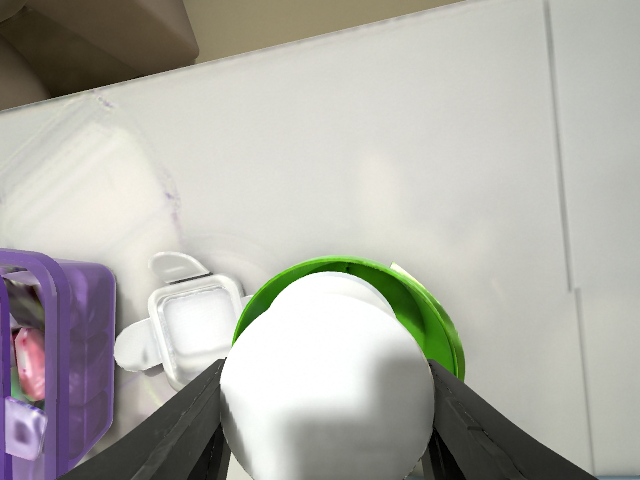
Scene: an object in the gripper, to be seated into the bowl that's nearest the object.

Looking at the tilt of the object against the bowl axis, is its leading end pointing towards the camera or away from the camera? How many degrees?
6° away
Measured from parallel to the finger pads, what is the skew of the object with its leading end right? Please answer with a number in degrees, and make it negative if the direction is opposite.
+2
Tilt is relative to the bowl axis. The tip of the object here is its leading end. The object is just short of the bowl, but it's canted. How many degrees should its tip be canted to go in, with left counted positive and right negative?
-6°
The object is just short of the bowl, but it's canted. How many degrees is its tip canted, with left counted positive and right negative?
+6°
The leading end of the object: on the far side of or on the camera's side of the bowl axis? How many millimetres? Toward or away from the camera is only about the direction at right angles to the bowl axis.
23 mm to the camera's side
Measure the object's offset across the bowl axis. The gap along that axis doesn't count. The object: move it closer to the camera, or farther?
Farther
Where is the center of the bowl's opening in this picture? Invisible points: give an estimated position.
x=337, y=371
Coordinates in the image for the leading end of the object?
x=330, y=339
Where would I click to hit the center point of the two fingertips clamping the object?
x=325, y=377
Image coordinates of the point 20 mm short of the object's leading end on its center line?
x=328, y=360
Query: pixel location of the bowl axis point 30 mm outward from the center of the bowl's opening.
x=325, y=410
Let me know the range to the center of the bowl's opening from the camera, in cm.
16.0 cm
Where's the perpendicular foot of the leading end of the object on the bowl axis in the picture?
x=327, y=402
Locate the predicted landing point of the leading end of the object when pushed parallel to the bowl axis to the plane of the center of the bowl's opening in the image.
x=339, y=318
